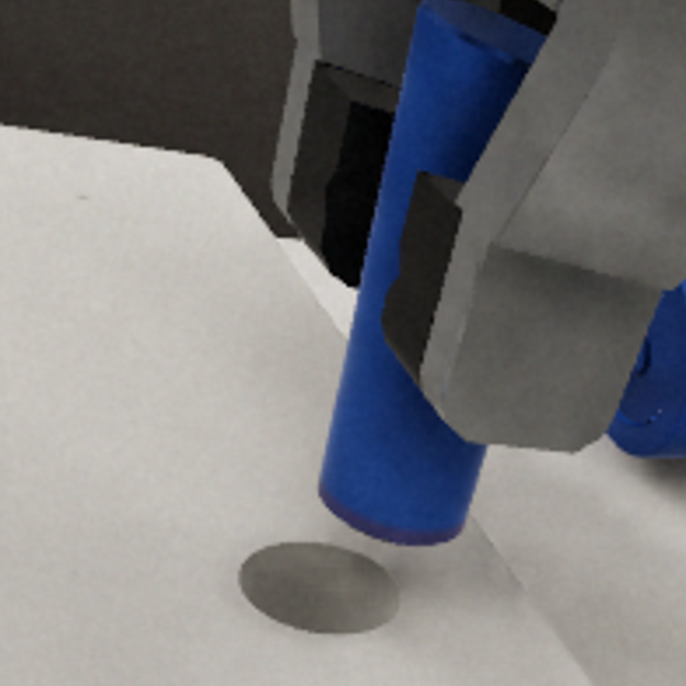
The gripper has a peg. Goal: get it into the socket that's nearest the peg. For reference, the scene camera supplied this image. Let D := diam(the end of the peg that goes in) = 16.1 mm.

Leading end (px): (392, 507)
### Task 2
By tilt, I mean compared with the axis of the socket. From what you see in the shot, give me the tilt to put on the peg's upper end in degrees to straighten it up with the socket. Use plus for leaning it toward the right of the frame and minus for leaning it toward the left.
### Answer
-3°
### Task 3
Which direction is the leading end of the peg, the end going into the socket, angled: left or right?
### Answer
left
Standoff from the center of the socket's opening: 8 mm
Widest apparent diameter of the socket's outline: 162 px
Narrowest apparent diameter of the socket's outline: 89 px
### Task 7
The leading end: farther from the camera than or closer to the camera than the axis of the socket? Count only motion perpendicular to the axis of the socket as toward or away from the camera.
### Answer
Farther
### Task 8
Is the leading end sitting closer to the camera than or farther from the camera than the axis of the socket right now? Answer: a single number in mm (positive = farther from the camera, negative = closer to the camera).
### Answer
6
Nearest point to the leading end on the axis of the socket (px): (330, 526)
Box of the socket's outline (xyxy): [240, 541, 399, 633]
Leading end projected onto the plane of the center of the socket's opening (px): (382, 564)
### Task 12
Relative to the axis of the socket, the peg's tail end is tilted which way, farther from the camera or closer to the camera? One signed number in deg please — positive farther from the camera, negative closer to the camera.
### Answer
2
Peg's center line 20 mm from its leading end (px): (431, 343)
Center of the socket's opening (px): (322, 585)
